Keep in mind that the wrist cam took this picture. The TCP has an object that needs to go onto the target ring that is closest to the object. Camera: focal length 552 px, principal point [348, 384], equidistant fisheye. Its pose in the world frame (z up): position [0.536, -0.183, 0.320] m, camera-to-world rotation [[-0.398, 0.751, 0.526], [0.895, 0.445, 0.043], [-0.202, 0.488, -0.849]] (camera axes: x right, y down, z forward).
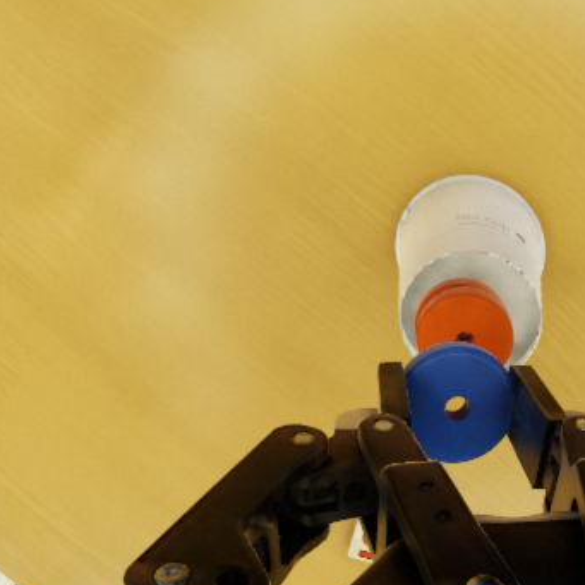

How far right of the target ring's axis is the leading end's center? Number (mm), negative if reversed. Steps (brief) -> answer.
Leading end at [452, 397], target ring at [464, 341]
Gap along the axis ≈ 40.3 mm
Pushed straight on, it lands at [456, 343]
Its miss has a component of 8.6 px left
Scale that way ≈ 2.63 px/mm
Offset = 8.6 / 2.63 = 3.3 mm
Answer: -3.3

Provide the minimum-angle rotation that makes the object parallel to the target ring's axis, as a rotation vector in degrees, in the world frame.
[5, 15, 0]

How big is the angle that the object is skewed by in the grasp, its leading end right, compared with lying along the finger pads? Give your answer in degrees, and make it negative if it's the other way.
0

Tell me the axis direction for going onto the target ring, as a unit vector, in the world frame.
[0.00, 0.00, -1.00]

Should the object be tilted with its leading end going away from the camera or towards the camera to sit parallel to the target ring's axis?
towards

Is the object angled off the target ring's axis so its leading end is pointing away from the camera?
yes

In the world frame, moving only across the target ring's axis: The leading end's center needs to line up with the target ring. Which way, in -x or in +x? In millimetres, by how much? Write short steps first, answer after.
Move right ≈ 3.3 mm, along [-0.45, 0.89, 0.00]
Move away from the camera ≈ -1.1 mm, along [0.89, 0.45, 0.00]
x: 3.3 × -0.45 + -1.1 × 0.89 = -2.5 mm
Answer: 2.5 mm -x

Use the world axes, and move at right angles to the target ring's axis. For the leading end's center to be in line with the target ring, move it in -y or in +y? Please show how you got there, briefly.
Move right ≈ 3.3 mm, along [-0.45, 0.89, 0.00]
Move away from the camera ≈ -1.1 mm, along [0.89, 0.45, 0.00]
y: 3.3 × 0.89 + -1.1 × 0.45 = 2.4 mm
Answer: +y
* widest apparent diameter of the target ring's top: 97 px
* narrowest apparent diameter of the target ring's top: 88 px
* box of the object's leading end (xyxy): [393, 340, 509, 451]
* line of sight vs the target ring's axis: 25°
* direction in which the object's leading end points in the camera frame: [0.01, -0.31, 0.95]
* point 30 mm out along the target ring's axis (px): [463, 379]
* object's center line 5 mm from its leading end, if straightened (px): [451, 406]
